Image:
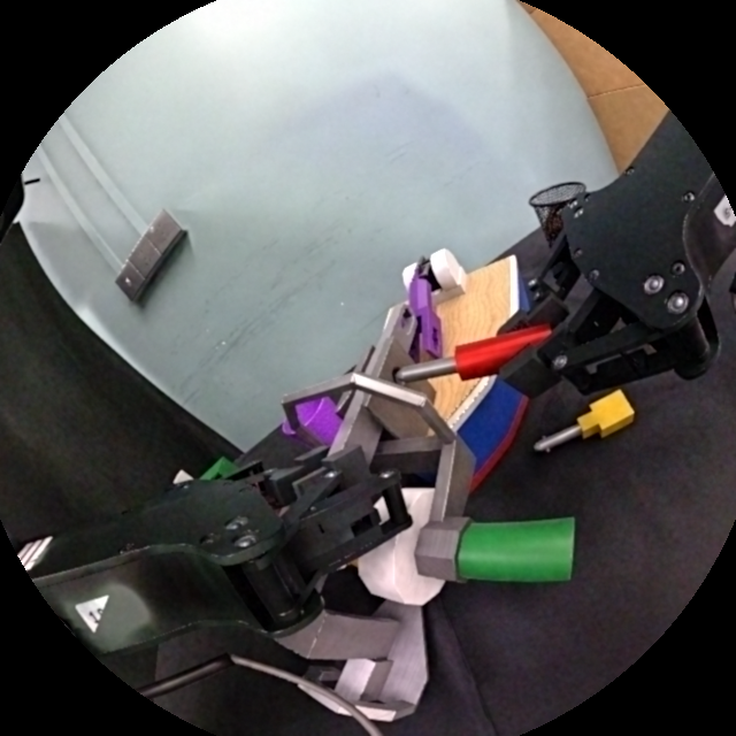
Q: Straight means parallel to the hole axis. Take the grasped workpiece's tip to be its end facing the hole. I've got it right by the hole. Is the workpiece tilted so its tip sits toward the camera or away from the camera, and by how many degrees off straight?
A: Tip toward the camera, 4.0°
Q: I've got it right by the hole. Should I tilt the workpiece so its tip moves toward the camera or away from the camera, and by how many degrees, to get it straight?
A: Tip away from the camera, 4.0°
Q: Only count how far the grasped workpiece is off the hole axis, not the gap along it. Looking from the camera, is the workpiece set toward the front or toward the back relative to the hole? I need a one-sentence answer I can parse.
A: It is set toward the front.
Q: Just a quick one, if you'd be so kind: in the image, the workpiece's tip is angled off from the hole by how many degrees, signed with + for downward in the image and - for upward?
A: -3.4°
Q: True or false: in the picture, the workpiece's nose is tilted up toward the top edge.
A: True
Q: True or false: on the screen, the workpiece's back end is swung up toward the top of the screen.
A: False
